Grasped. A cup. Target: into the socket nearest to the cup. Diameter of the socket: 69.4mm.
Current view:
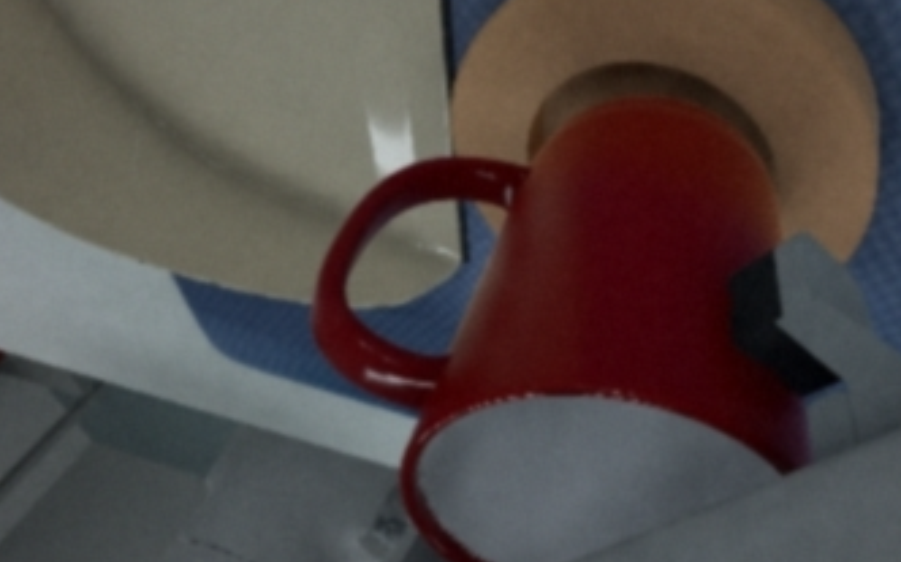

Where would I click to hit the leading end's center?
(649, 198)
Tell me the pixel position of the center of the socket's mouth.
(646, 178)
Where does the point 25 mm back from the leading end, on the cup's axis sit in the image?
(640, 258)
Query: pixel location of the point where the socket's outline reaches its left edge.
(529, 130)
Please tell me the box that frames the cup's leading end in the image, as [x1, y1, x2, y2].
[535, 93, 768, 285]
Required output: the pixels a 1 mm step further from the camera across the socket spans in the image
2.9
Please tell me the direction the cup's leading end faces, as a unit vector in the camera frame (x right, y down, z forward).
[0.15, -0.62, 0.77]
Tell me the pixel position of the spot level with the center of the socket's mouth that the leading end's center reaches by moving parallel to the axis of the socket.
(656, 179)
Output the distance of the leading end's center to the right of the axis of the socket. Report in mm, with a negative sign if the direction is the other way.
3
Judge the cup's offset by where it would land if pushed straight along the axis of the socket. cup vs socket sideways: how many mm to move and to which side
3 mm, left
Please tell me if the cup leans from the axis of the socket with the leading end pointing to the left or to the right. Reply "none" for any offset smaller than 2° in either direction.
Left
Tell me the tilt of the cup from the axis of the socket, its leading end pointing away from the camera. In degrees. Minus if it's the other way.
6
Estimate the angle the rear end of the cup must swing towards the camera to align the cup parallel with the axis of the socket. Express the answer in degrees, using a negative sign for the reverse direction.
-6
